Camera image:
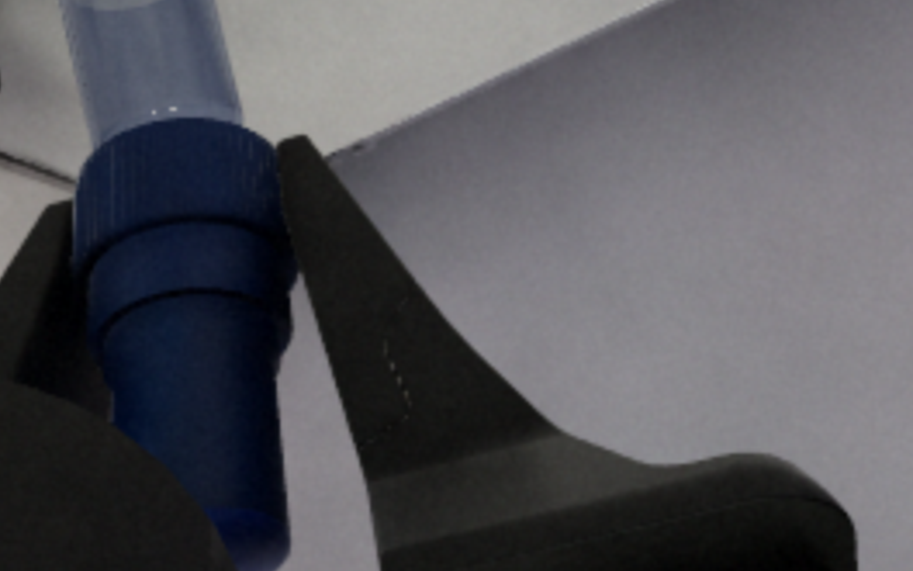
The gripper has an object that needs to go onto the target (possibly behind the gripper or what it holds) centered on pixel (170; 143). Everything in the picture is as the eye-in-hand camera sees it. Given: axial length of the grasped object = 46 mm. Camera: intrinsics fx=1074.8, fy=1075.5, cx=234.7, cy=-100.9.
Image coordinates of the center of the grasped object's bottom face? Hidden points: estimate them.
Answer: (182, 186)
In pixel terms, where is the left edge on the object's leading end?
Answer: (77, 200)
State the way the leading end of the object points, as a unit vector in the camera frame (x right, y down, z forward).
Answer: [-0.08, -0.62, 0.78]
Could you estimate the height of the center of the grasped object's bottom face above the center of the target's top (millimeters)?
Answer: 5.5
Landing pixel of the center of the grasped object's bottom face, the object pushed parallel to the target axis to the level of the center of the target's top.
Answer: (173, 147)
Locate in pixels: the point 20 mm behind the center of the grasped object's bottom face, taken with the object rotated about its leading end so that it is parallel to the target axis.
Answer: (218, 341)
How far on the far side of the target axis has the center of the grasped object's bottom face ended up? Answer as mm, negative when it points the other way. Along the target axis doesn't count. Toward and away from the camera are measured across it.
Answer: +1.6
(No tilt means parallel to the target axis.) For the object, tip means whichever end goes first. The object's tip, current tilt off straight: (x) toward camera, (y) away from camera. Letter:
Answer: y
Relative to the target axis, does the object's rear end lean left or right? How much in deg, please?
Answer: 8.1° left
